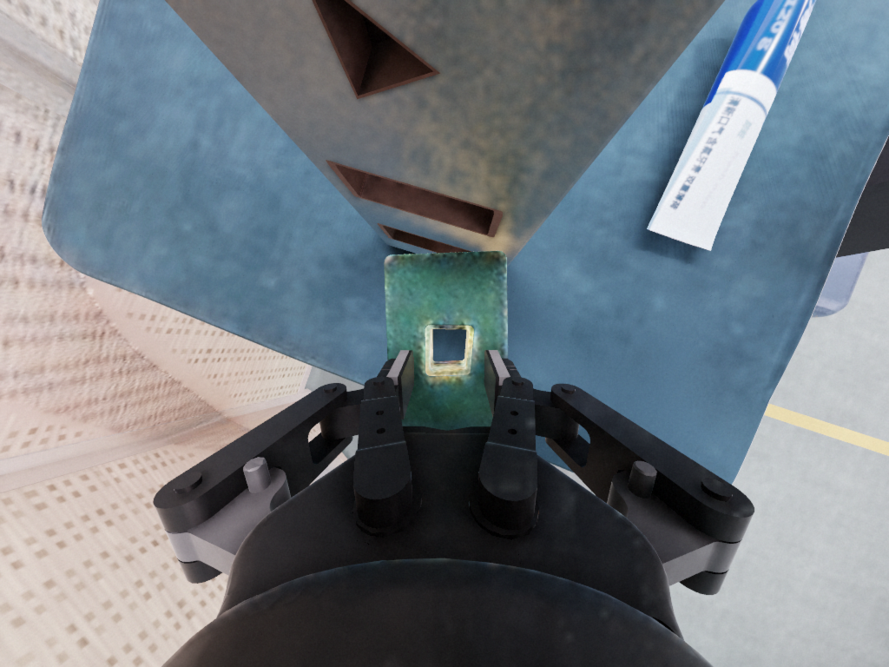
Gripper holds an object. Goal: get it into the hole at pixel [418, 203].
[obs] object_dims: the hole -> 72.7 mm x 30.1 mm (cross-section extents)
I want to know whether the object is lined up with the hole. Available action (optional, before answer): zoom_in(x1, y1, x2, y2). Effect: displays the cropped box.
zoom_in(230, 130, 600, 500)
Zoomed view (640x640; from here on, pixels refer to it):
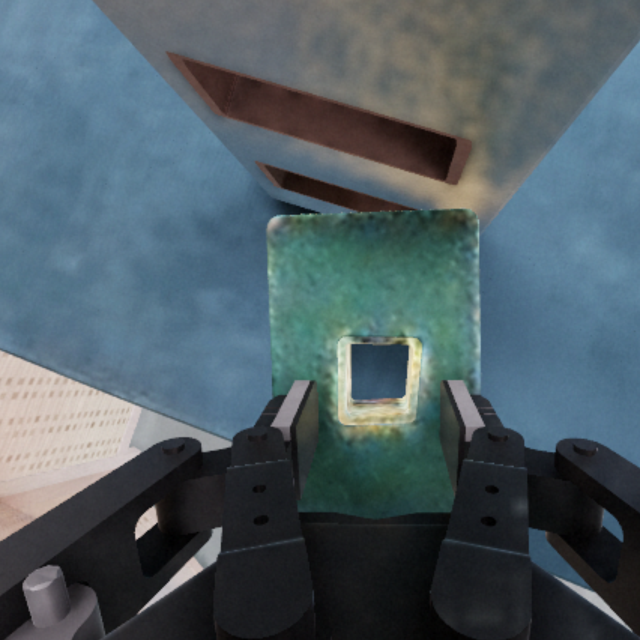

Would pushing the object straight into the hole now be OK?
Not yet. Swing the object's tail end 19° left and 2° towards the camera, pivoting on its leading end. Twist it 3° counterclockwise, as seen from its tail end. Shift the object 22 mm left and 29 mm towards the camera. Then push it straight in.

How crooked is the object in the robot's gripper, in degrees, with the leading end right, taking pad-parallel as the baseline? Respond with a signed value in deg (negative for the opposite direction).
-1

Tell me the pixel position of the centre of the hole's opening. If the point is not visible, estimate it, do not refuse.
(326, 125)

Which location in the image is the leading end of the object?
(373, 216)

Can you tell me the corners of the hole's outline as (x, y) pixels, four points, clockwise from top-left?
(179, 57), (458, 139), (445, 181), (224, 115)

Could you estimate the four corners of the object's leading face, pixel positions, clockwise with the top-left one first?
(270, 212), (476, 206), (461, 219), (287, 224)

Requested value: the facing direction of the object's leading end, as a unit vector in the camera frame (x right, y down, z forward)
[-0.02, -0.99, -0.14]

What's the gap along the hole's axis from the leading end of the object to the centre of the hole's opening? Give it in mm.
12 mm

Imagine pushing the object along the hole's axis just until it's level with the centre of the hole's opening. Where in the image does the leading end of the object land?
(384, 181)
